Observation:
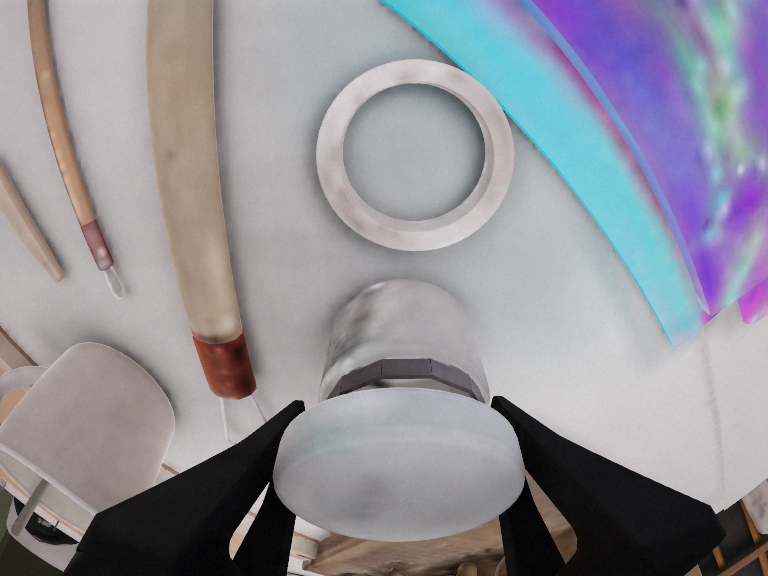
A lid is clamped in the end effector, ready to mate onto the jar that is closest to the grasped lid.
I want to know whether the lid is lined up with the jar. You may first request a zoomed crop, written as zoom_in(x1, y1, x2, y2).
zoom_in(230, 210, 580, 560)
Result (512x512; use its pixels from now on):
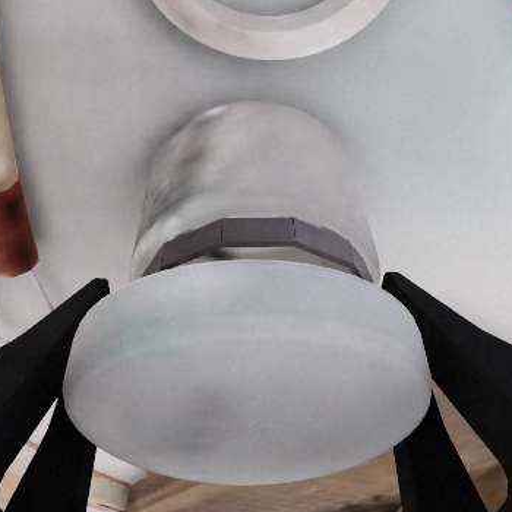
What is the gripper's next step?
Shift the lid 1.9 mm to the right and 15.1 mm further from the camera. Then slide it straight on.
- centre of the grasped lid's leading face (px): (247, 375)
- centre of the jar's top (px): (256, 325)
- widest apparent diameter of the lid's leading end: 347 px
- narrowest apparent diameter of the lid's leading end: 183 px
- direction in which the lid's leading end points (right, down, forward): [0.02, -0.52, 0.86]
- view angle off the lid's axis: 59.0°
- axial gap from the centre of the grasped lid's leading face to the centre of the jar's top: 22.6 mm
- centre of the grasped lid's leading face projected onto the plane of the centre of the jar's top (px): (245, 281)
